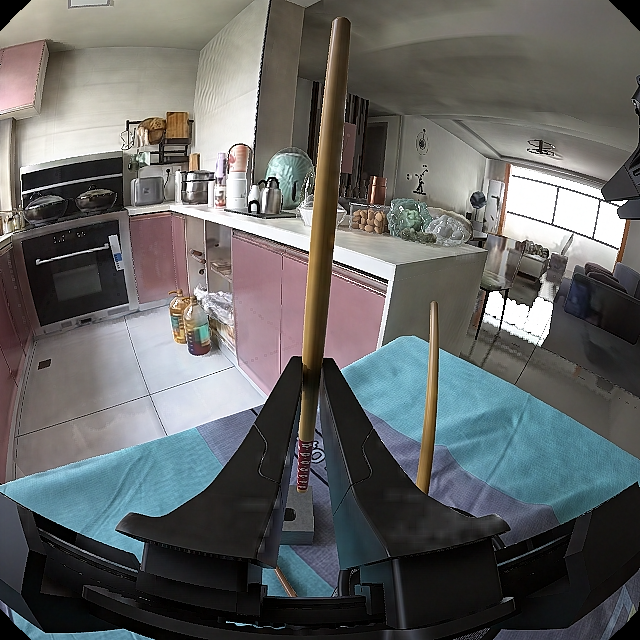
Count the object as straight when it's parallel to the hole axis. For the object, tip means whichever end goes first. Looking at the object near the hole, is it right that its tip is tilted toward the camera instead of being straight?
No

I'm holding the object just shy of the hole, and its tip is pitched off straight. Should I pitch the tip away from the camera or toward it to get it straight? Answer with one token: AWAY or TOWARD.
TOWARD

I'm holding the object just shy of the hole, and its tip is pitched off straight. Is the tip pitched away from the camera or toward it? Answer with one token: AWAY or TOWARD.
AWAY

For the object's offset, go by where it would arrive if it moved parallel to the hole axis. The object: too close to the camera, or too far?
Too far

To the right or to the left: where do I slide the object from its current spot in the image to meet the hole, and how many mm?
To the left, 9 mm

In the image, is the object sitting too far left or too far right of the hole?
Right
